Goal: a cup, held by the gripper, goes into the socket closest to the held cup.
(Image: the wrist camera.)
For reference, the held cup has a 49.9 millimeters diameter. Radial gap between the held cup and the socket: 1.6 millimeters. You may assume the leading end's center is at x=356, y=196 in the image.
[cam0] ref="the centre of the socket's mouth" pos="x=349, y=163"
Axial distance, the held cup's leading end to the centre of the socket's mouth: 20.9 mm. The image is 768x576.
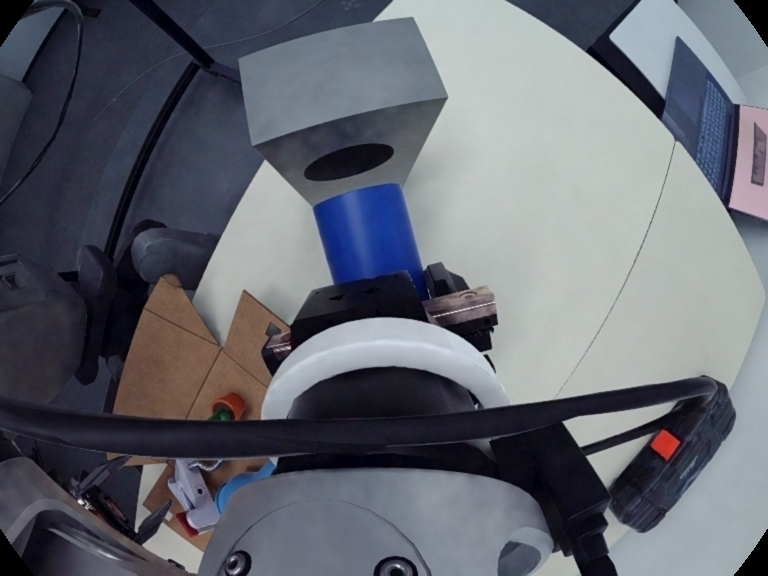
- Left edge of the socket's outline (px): x=304, y=177
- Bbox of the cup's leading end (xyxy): [312, 183, 401, 209]
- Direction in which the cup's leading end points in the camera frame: [-0.25, -0.95, -0.18]
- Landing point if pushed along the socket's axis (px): x=347, y=161
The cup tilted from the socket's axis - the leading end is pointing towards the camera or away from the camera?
Towards
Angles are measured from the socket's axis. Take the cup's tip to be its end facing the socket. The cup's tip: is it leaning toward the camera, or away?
toward
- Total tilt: 5 degrees
